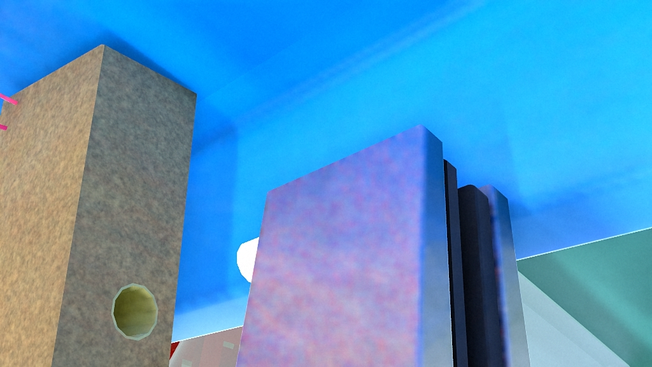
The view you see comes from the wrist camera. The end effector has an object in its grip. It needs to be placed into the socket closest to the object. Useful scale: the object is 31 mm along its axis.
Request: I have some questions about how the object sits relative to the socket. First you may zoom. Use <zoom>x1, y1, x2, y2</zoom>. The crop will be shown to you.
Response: <zoom>20, 97, 290, 367</zoom>
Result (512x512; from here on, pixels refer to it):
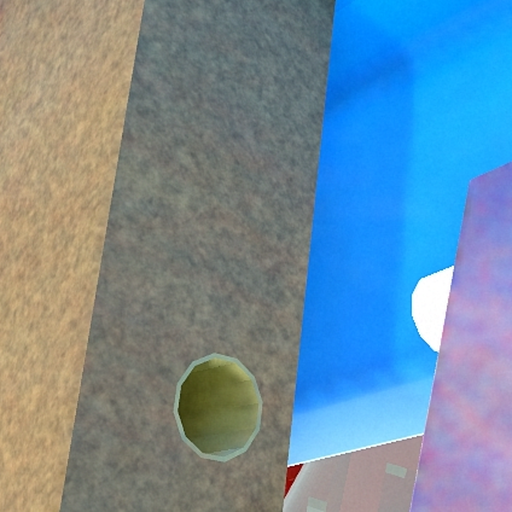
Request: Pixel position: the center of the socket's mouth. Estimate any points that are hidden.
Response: [219, 407]
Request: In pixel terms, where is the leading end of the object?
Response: [442, 314]
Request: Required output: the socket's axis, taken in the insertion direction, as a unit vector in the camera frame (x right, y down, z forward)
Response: [-0.78, 0.22, 0.58]
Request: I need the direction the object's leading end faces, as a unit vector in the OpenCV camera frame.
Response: [-0.76, 0.32, 0.56]
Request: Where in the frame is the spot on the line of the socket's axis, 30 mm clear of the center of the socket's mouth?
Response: [483, 357]
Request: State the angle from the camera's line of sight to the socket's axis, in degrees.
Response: 37
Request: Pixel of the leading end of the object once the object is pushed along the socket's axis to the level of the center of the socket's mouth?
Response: [248, 356]
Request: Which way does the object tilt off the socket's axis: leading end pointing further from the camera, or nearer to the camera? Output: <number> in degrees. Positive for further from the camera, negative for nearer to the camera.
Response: 0
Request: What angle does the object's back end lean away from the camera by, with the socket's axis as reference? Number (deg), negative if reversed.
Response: 0
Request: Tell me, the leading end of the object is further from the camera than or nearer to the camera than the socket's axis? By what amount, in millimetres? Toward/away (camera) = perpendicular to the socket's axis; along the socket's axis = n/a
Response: 3.8 mm further
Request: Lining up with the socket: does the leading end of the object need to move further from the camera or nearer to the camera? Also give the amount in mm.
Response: 3.8 mm nearer
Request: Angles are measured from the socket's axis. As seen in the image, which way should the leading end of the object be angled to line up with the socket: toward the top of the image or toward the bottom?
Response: top
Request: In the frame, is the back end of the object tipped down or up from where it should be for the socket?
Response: up
